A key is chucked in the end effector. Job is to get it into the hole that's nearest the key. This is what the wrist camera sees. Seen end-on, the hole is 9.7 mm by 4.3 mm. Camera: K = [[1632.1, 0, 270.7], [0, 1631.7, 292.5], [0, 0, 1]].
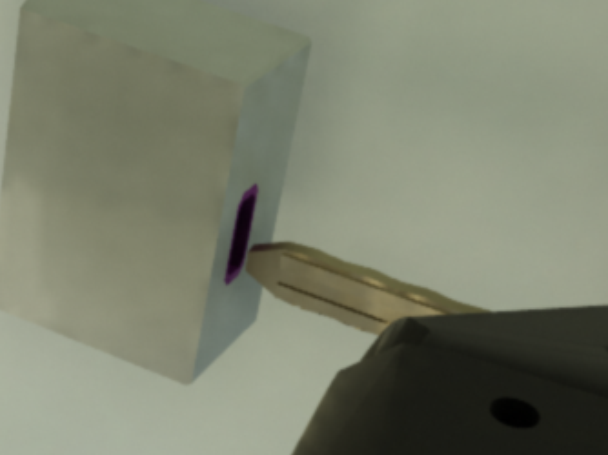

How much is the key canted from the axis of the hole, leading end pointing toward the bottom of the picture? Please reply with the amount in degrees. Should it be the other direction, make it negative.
+1

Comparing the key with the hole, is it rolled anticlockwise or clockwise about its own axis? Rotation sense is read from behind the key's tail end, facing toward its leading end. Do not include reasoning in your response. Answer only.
anticlockwise

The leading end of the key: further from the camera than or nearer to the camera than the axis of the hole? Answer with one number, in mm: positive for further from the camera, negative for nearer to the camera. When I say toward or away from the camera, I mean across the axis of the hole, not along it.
+1.9

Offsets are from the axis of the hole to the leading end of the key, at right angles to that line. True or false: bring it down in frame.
False

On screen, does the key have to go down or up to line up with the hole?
Up

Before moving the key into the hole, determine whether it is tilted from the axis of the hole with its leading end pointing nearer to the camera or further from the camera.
nearer

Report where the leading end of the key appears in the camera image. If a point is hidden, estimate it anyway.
(249, 257)

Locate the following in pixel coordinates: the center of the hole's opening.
(241, 234)

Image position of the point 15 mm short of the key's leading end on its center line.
(371, 302)

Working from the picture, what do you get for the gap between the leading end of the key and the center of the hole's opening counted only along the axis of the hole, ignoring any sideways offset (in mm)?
1.2 mm

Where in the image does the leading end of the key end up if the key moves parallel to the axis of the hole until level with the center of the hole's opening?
(239, 254)

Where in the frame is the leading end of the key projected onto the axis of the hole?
(250, 238)

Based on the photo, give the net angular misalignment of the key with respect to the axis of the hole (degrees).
4°
